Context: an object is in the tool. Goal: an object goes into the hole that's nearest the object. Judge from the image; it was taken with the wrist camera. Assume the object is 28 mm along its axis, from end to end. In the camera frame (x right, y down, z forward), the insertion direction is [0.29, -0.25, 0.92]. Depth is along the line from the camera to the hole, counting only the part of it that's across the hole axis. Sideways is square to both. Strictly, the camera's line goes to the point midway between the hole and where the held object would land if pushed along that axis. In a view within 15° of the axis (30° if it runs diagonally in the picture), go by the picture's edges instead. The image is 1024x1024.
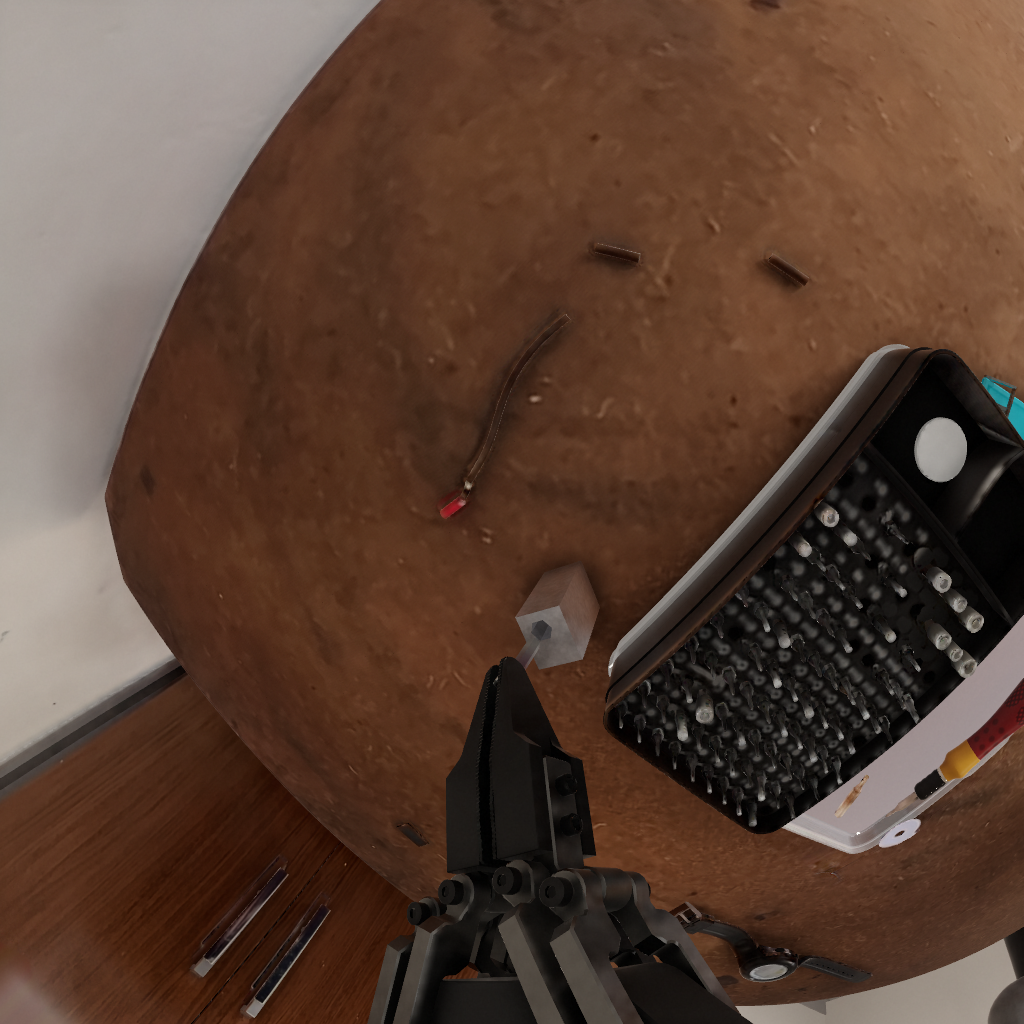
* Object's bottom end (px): (533, 643)
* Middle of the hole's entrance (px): (541, 630)
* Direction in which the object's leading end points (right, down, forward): [0.34, -0.23, 0.91]
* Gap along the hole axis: 2.9 mm
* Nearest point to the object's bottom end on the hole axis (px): (539, 634)

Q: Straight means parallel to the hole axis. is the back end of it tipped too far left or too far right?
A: left

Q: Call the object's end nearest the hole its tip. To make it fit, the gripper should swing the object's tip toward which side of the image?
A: Left

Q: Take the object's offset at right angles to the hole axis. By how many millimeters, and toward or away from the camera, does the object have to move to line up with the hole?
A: 4.1 mm toward the camera.

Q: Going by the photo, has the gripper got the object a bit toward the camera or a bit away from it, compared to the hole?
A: A bit away from the camera, 4.1 mm.
